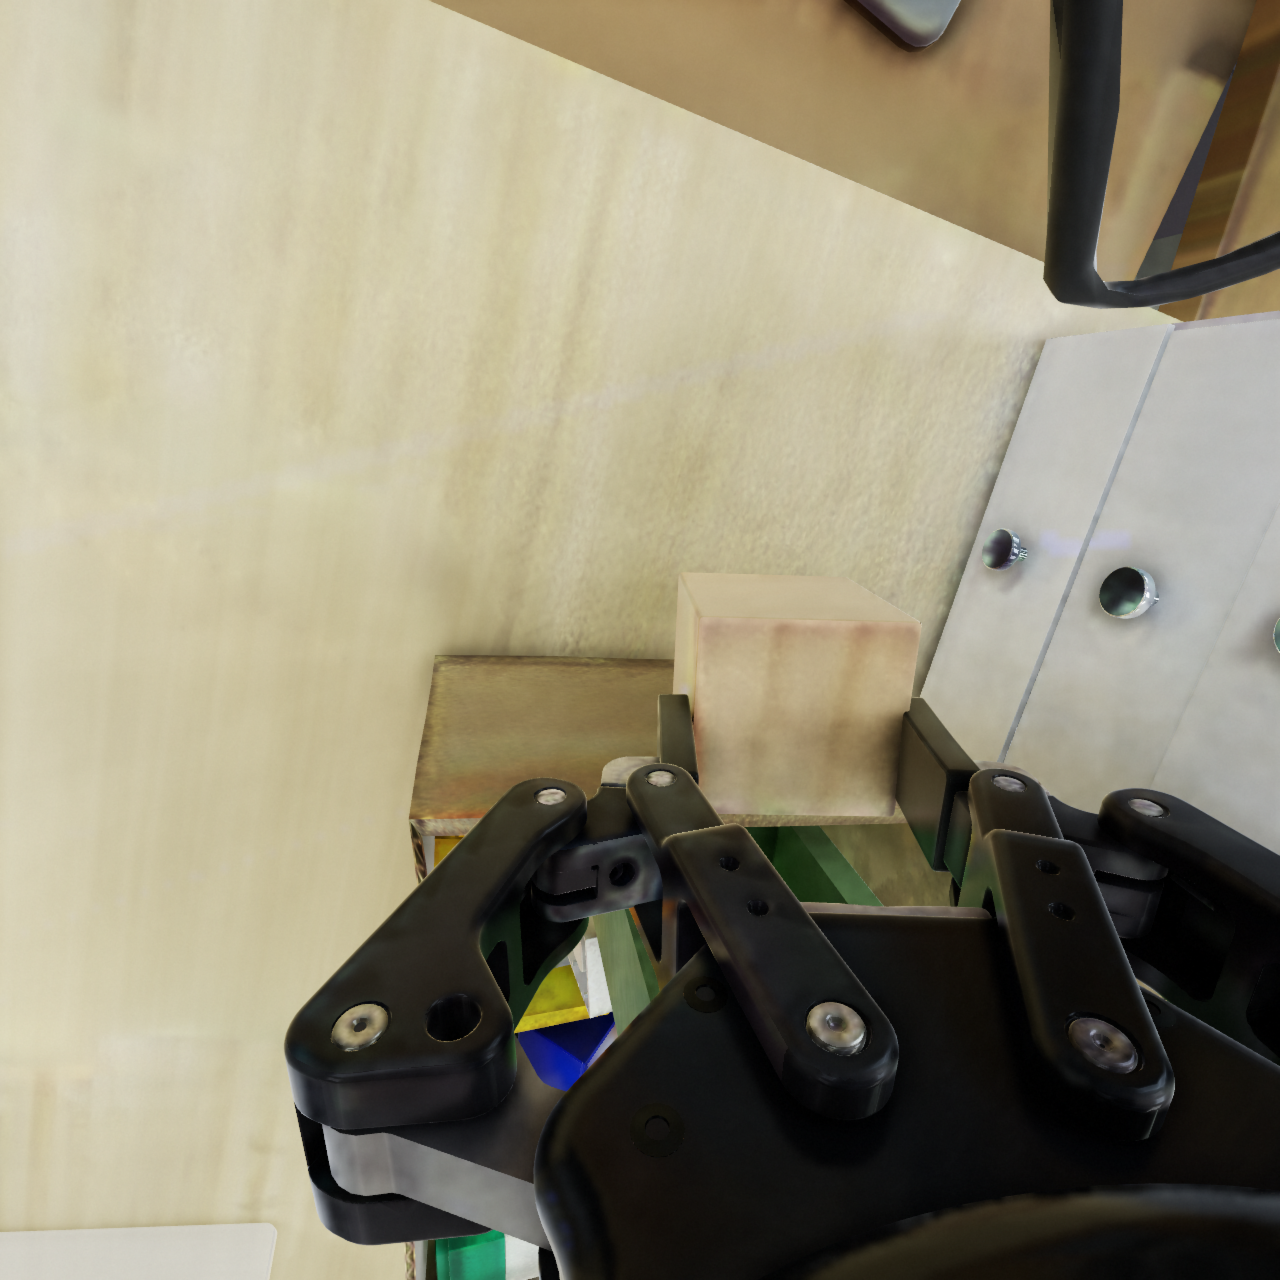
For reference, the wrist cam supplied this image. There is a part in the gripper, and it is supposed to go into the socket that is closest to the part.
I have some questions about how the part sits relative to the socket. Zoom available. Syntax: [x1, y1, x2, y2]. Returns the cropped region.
[490, 500, 1100, 1110]
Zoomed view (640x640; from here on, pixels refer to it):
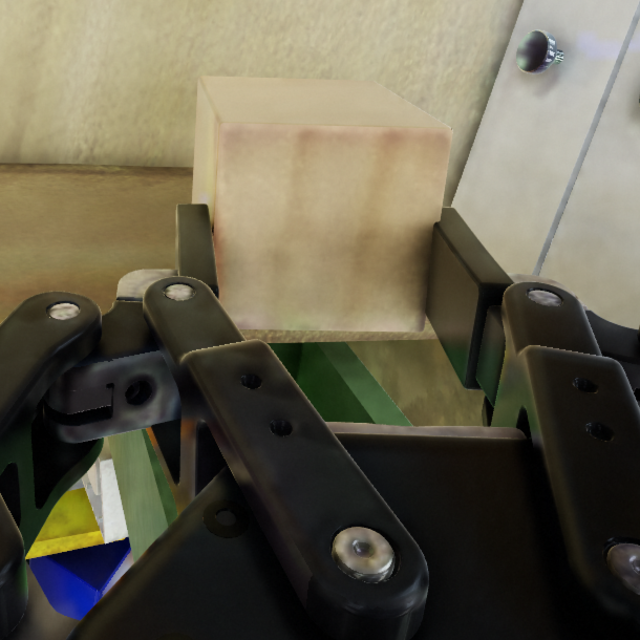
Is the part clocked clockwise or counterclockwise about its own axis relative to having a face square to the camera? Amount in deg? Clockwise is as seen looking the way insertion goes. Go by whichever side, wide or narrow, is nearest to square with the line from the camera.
Counterclockwise, 14°
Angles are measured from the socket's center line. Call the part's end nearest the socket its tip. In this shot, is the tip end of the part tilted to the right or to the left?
It's tilted to the right.
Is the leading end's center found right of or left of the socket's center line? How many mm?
Right, 4.7 mm
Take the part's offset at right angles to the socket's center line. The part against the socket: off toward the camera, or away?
toward the camera
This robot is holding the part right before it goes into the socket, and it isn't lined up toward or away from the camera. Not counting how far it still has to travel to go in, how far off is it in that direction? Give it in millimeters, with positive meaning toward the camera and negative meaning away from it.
+4.4 mm
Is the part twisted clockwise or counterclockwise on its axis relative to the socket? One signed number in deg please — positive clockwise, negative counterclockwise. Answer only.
10
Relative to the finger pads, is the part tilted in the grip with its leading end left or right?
Left
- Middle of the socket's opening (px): (258, 381)
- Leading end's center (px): (292, 279)
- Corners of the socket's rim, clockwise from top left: (150, 332), (305, 327), (389, 441), (195, 454)
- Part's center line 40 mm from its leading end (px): (306, 123)
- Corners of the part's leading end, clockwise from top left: (189, 237), (357, 240), (425, 333), (206, 330)
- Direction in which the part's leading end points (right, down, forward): [-0.03, 0.96, 0.27]
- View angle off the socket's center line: 57°
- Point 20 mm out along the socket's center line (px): (268, 315)
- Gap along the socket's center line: 33.5 mm
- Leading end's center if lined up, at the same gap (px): (275, 268)
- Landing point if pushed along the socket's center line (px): (274, 394)
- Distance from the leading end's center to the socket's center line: 6.4 mm
